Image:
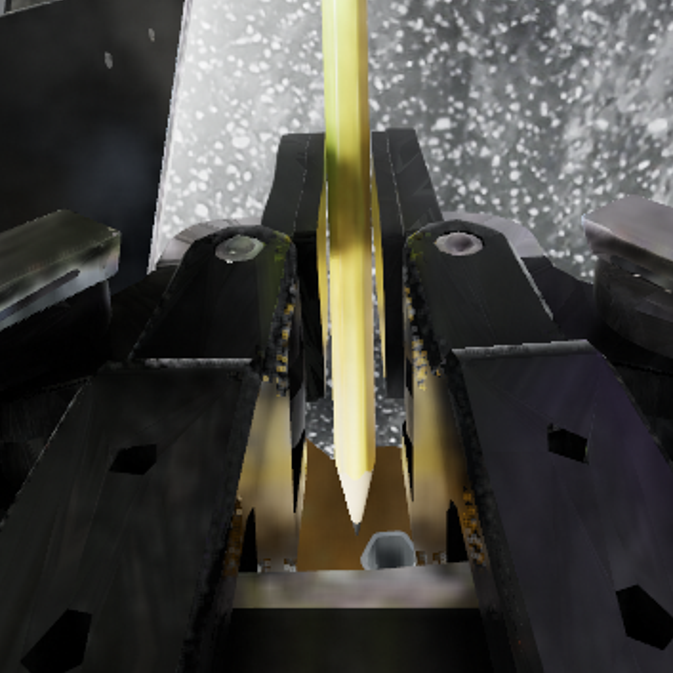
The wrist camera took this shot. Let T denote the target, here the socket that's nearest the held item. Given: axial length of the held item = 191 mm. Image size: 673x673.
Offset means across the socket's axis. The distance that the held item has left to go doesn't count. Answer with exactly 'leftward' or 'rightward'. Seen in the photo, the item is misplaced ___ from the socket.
leftward

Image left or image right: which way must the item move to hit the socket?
Image right

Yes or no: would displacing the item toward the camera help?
Yes

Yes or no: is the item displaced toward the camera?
No

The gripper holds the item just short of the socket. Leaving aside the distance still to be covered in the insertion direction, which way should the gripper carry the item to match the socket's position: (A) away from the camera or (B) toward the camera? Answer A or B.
B
